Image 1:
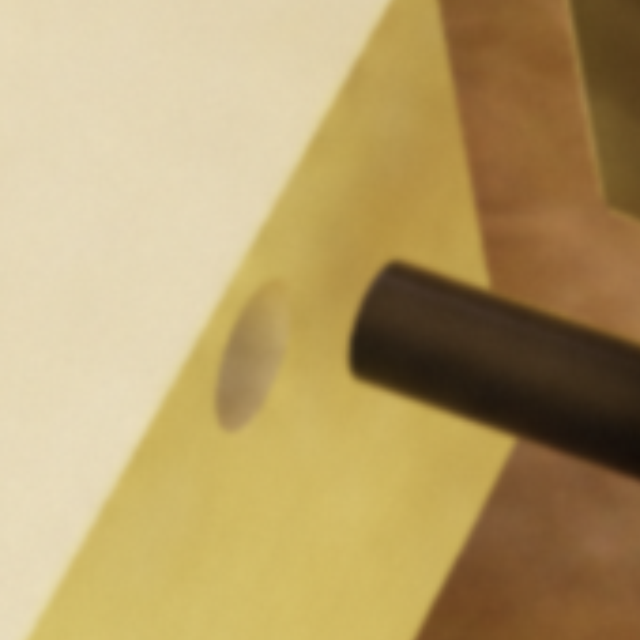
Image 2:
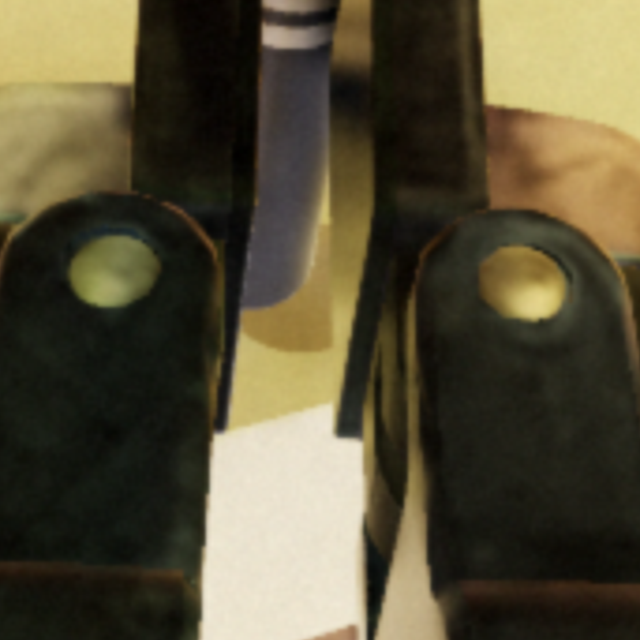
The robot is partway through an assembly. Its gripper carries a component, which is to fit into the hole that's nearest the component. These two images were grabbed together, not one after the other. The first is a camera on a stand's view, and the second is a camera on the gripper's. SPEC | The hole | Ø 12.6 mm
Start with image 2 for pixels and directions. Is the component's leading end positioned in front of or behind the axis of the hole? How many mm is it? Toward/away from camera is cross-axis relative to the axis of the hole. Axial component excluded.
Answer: In front, 4.2 mm
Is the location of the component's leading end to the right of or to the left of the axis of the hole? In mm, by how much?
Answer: Left, 4.2 mm
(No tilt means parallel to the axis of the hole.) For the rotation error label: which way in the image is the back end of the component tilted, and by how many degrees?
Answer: Left, 1.5°
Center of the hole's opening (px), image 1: [253, 356]
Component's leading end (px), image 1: [372, 318]
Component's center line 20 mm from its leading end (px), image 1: [609, 401]
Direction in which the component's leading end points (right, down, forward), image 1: [-0.90, -0.33, 0.29]
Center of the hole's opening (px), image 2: [296, 283]
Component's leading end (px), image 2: [244, 258]
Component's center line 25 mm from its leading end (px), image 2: [278, 39]
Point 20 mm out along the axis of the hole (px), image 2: [331, 128]
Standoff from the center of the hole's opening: 7.8 mm
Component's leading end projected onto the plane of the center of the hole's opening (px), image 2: [232, 316]
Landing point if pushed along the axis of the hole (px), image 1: [283, 288]
